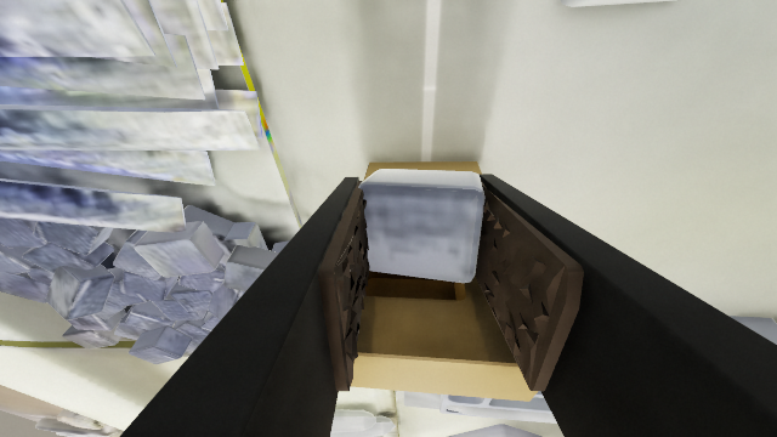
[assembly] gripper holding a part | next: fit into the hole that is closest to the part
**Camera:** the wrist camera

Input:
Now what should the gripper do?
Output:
Swing the part's back end 15 deg toward the camera, pivoting on its leading end. Twist it 9 deg counterclockwise, as seen from its back end. Shift the part 3.3 mm left. Then push it straight in.

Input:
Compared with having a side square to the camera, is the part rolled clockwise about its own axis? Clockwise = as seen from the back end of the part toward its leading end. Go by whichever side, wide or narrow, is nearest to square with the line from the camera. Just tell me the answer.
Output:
Yes

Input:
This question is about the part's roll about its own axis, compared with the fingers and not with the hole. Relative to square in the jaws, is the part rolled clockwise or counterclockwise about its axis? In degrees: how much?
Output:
Clockwise, 13 deg
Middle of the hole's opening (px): [408, 271]
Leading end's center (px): [419, 262]
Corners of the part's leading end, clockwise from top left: [379, 244], [470, 253], [472, 286], [363, 272]
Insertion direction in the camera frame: [0.05, 0.78, 0.63]
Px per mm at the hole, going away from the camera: 2.4
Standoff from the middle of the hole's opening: 4.6 mm
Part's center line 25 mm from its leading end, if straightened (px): [421, 196]
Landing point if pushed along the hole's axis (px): [419, 272]
